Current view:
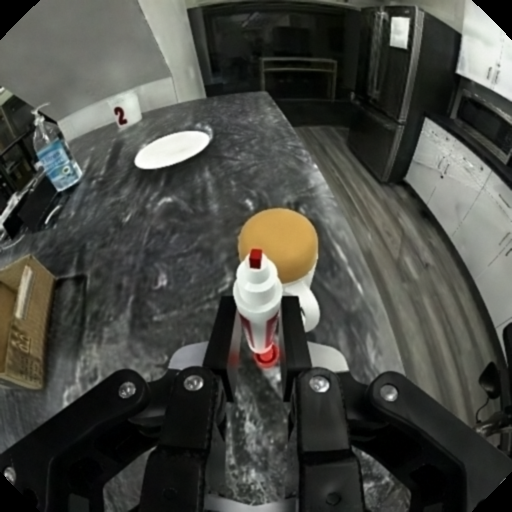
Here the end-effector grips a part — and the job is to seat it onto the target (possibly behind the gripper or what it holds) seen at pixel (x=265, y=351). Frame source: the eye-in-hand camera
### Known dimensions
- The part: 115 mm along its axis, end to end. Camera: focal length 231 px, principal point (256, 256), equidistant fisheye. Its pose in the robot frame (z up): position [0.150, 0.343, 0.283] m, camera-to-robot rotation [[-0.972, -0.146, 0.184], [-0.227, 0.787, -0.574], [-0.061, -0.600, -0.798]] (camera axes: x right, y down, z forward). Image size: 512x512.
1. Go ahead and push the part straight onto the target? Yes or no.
No. Swing the part's back end 4 deg toward the top of the picture, pivoting on its bottom. Move the part 4 mm to the right and 6 mm toward the bottom of the picture. Then push it straight on.

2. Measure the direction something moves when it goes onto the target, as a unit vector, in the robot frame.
[0.00, 0.00, -1.00]

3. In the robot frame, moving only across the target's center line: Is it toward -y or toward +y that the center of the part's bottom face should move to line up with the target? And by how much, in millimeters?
+y, 5 mm

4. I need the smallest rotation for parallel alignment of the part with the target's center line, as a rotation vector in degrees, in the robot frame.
[4, 3, 0]
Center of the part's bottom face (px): (260, 342)
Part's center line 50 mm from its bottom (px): (259, 323)
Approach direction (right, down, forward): [0.06, 0.60, 0.80]
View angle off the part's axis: 11 deg

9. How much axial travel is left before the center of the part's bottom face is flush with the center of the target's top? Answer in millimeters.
Unclear when looking along the axis: roughly 0 to 7 mm. A side view would help.
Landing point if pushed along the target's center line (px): (260, 343)
